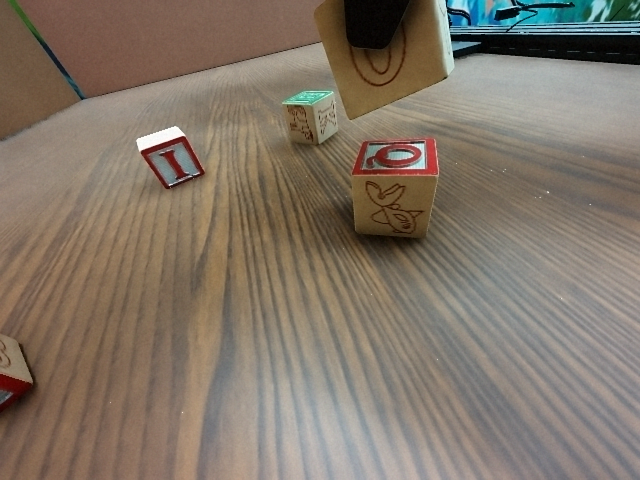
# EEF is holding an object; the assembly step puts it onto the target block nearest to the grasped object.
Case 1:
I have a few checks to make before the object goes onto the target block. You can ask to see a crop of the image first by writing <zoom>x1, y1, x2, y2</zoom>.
<zoom>310, 20, 520, 230</zoom>
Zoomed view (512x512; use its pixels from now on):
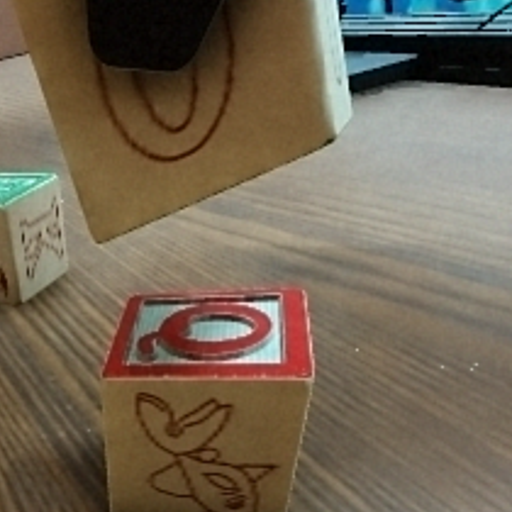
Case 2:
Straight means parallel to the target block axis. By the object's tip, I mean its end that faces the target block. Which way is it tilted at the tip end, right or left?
right
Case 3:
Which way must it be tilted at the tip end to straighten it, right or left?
left
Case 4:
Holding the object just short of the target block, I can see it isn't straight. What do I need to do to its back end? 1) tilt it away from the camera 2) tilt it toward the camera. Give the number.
2
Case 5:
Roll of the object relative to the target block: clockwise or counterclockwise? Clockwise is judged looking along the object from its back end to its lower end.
clockwise
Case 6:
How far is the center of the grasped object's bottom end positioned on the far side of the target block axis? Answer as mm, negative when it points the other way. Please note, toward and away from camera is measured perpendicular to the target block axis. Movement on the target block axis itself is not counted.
2
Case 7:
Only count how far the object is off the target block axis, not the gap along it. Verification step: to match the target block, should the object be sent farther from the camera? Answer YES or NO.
NO
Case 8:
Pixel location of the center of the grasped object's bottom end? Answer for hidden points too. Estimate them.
(224, 182)
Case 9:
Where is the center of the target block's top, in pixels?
(207, 328)
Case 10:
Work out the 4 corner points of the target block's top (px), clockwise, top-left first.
(127, 293), (306, 285), (317, 377), (96, 377)
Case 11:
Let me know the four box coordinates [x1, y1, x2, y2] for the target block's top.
[96, 285, 317, 377]
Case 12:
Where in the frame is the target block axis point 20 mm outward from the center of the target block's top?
(216, 188)
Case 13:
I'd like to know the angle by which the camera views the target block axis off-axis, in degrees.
64°
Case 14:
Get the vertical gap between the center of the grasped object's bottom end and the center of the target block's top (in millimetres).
20 mm
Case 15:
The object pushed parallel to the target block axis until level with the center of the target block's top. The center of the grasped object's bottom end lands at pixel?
(215, 321)
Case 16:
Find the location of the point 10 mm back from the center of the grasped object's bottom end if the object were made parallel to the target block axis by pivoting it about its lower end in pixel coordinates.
(230, 94)
